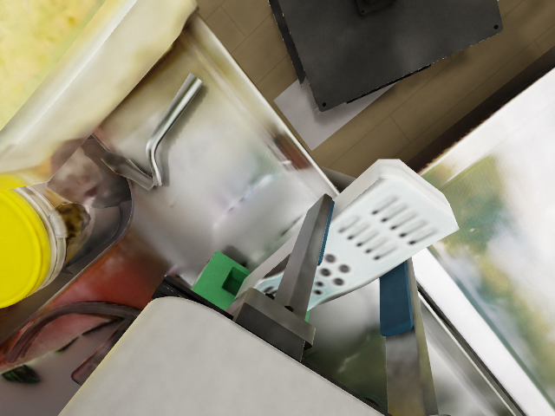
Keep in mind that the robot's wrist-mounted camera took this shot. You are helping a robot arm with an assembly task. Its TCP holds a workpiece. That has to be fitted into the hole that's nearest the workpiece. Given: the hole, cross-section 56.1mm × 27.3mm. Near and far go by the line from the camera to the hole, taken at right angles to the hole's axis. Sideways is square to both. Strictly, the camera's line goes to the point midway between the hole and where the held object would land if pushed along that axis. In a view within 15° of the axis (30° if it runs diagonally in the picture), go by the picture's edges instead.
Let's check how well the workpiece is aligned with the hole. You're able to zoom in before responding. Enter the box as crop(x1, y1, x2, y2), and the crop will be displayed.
crop(140, 90, 450, 400)
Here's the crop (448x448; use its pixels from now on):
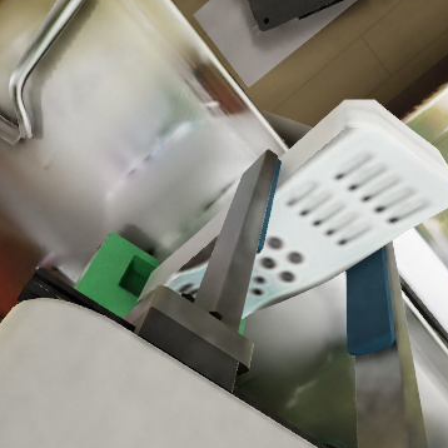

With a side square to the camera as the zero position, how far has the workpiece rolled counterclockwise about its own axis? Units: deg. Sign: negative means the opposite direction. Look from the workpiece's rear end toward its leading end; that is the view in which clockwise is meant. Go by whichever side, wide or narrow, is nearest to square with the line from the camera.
31

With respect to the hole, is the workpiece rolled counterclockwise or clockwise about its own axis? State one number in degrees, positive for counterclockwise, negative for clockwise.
0

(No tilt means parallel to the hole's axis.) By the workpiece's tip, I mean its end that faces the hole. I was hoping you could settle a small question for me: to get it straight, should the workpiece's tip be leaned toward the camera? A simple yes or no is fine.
No

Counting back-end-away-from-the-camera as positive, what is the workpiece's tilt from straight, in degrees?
2 degrees
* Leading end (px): (177, 309)
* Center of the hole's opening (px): (160, 290)
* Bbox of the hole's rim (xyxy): [117, 253, 199, 328]
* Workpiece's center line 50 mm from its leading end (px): (221, 278)
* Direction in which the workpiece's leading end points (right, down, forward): [-0.54, 0.58, 0.61]
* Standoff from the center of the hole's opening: 0.61 cm
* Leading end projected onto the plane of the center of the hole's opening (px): (173, 312)
